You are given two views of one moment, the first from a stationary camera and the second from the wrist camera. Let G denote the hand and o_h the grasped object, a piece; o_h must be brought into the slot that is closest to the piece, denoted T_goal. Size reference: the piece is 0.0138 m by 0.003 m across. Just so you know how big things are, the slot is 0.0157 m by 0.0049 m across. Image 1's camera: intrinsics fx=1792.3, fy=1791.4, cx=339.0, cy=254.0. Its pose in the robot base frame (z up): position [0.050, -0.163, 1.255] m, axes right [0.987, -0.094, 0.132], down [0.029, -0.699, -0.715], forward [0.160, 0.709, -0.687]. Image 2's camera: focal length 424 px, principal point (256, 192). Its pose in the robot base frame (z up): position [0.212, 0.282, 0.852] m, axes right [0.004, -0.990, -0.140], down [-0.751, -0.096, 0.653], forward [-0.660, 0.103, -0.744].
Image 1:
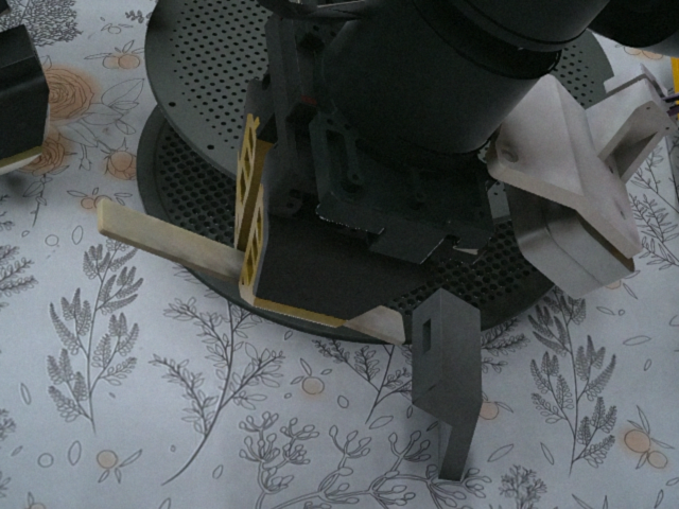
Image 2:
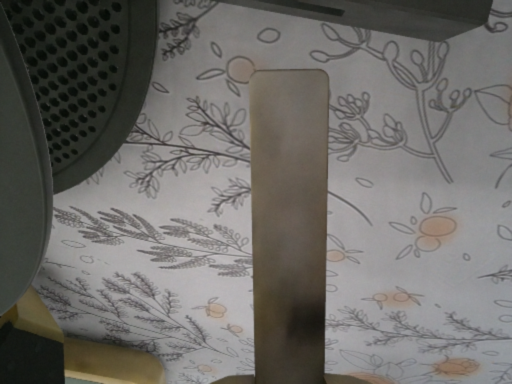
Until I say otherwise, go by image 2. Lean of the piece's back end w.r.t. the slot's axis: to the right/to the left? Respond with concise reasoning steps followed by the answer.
Leading end at (288, 69)
50 mm back along its center line: (289, 334)
If it were straight, that would be at (239, 329)
The difference has a component of 50.0 px to the right
At about 5.1 px/mm, that's 50.0 / 5.1 = 9.8 mm
Its back end leans asin(9.8 / 50) = 11° that way, so its leading end points to the left
Answer: Right
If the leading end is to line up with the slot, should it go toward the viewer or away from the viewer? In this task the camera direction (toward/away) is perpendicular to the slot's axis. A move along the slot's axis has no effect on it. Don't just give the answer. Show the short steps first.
Image 2: leading end at (288, 69), slot at (295, 4)
Image 1: leading end at (401, 330), slot at (426, 336)
Let g be the gap along the axis, d the offset away from image 2's camera, and s the offset to the right in image 2
s ≈ 0.8 mm
In image 2 it looks 10.2 mm out along the axis: 0.98 g + 0.22 d = 10.2
In image 1 it looks 2.6 mm across the axis (down is positive): 0.78 d + 0.63 s = 2.6
Solving: g = 9.8 mm, d = 2.7 mm
Answer: Toward
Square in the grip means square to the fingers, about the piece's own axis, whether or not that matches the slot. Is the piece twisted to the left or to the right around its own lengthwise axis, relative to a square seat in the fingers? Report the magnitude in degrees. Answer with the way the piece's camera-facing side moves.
Right, 1°
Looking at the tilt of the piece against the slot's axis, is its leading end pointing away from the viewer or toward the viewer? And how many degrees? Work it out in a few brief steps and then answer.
If it were straight, the piece would be seen about 85° from end-on
It's seen about 85° from end-on
Its back end leans 85 - 85 = 0°
Answer: 0°
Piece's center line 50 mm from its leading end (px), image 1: (294, 289)
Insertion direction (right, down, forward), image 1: [0.79, 0.46, 0.41]
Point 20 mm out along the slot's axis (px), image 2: (272, 127)
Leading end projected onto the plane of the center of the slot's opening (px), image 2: (300, 9)
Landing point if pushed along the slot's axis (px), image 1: (422, 341)
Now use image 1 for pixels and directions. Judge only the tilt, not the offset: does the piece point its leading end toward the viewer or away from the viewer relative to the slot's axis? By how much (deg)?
Away, 9°
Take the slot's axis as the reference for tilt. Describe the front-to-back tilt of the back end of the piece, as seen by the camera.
Leaning toward the camera
